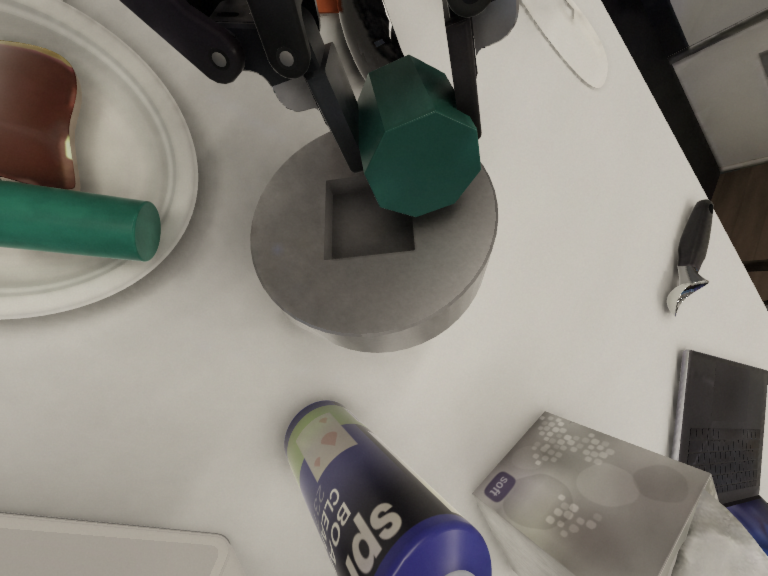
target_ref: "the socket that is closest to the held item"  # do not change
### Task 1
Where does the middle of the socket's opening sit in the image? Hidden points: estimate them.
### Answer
[367, 212]
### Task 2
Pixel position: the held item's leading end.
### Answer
[423, 178]
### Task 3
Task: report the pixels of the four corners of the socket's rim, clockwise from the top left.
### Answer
[325, 180], [408, 168], [415, 250], [323, 260]
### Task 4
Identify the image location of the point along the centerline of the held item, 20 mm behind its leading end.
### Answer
[411, 137]
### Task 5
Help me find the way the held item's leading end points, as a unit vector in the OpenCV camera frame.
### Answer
[0.32, 0.50, 0.80]
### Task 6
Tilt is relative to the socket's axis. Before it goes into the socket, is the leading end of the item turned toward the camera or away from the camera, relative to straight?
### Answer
toward
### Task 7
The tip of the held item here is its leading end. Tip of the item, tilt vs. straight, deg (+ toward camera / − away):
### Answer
12°
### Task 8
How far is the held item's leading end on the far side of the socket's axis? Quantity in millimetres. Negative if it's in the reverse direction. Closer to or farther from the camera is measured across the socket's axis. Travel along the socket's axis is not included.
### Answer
6.2
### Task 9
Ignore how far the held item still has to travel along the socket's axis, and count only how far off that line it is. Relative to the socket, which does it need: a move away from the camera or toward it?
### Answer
toward
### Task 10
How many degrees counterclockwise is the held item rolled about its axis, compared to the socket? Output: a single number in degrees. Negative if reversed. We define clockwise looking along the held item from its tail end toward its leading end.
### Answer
9
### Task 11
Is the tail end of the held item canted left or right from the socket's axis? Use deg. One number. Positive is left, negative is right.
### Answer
8
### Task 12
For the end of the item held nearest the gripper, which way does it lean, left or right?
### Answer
left
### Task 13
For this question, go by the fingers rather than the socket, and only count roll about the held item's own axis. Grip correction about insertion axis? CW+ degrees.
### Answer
+11°
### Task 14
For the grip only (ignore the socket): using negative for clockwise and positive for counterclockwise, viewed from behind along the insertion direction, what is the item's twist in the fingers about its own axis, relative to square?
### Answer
11°
